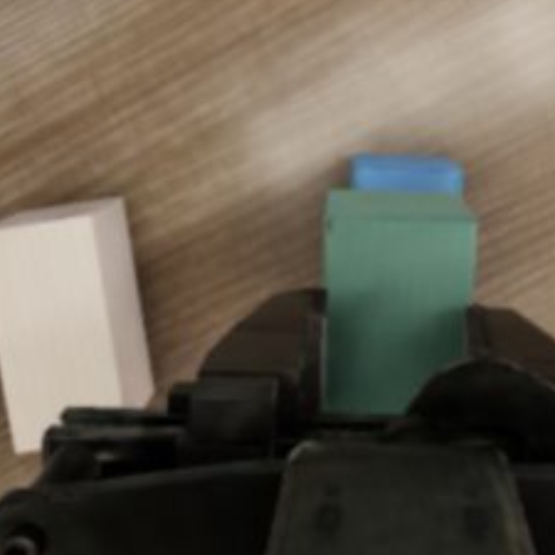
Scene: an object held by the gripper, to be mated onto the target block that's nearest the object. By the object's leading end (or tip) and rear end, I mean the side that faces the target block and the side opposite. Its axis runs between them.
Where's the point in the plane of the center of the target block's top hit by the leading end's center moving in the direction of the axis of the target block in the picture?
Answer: [386, 287]
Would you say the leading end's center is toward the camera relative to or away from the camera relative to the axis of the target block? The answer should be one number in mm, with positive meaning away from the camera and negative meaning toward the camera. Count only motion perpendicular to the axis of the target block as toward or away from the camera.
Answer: 2
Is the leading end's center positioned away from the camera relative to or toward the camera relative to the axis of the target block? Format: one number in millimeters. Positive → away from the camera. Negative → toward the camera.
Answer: 2
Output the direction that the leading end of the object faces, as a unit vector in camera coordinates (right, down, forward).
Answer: [-0.09, -0.16, 0.98]
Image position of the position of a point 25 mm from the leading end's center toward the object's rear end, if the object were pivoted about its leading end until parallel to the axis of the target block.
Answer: [389, 356]
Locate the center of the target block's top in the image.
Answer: [402, 280]
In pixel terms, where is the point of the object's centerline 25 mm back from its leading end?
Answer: [390, 360]
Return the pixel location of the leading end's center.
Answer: [388, 319]
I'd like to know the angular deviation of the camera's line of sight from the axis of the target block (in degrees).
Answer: 15 deg
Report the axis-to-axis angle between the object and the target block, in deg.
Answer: 2 deg
